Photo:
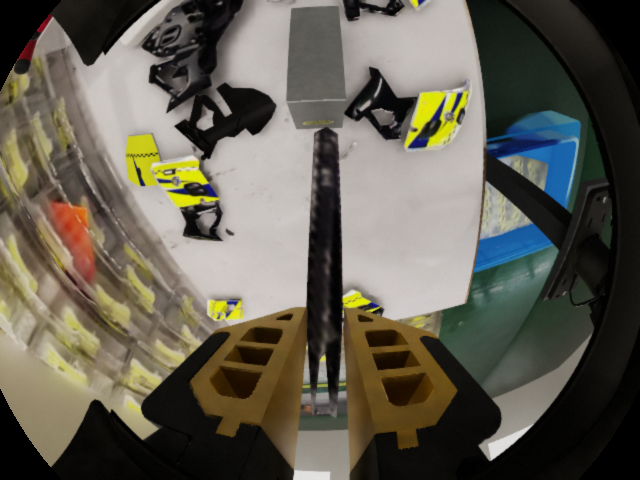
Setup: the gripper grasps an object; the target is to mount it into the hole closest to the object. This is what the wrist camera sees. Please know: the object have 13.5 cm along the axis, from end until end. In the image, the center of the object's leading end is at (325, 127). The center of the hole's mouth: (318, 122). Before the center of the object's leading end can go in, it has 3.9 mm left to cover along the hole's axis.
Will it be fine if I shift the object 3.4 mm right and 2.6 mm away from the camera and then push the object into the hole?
Not yet. That move goes the wrong way. Tilt the object's rear end 12° away from the camera, pivoting on its leading end. Shift the object 3.4 mm left and 2.6 mm away from the camera. Then push it straight in.
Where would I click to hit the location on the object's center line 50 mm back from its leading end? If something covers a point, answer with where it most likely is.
(325, 228)
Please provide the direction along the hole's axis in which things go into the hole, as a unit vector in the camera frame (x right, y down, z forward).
[-0.02, -1.00, -0.06]
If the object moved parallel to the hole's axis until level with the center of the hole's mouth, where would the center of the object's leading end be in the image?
(325, 120)
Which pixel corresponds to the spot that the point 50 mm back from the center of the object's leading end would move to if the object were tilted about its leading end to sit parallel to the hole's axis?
(327, 230)
